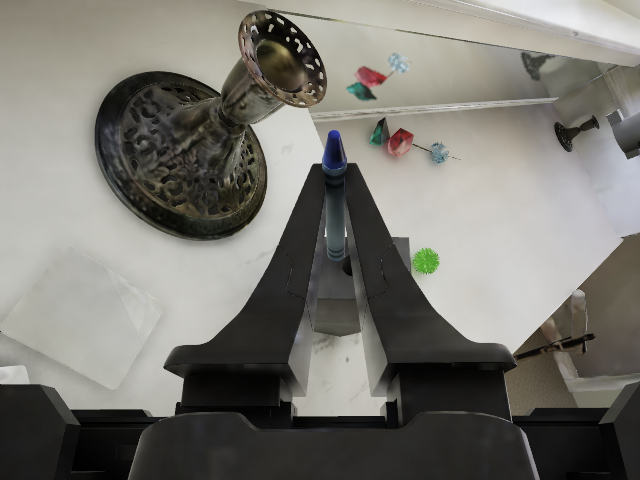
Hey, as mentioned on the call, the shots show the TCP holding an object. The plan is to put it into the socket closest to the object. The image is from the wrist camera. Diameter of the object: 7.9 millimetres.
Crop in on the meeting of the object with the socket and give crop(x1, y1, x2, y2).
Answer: crop(310, 210, 410, 310)
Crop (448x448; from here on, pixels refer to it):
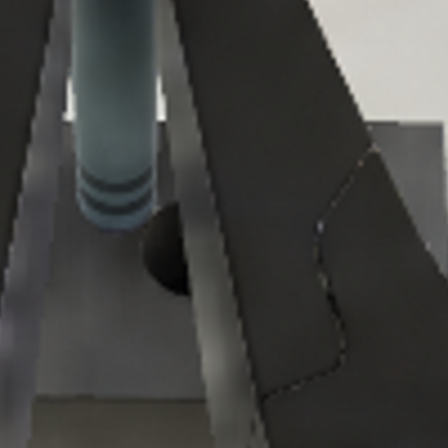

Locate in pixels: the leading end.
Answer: x=117, y=204

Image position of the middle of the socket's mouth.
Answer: x=194, y=247

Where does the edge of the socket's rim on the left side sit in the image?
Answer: x=140, y=246

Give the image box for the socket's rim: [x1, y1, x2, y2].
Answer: [140, 198, 247, 296]

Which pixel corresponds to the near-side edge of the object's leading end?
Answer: x=116, y=237

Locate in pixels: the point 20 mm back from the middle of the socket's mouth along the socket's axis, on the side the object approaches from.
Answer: x=198, y=162

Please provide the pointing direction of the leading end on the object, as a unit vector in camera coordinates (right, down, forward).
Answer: [0.04, 0.45, 0.89]

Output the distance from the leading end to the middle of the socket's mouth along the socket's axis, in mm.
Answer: 5.2

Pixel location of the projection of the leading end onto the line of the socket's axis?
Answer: x=195, y=226

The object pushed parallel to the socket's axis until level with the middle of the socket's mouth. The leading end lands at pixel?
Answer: x=118, y=225

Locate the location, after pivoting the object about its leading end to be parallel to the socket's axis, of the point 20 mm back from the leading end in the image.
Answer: x=114, y=114

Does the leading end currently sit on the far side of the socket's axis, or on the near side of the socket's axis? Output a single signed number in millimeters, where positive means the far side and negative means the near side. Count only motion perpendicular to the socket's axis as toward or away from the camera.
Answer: 2.3
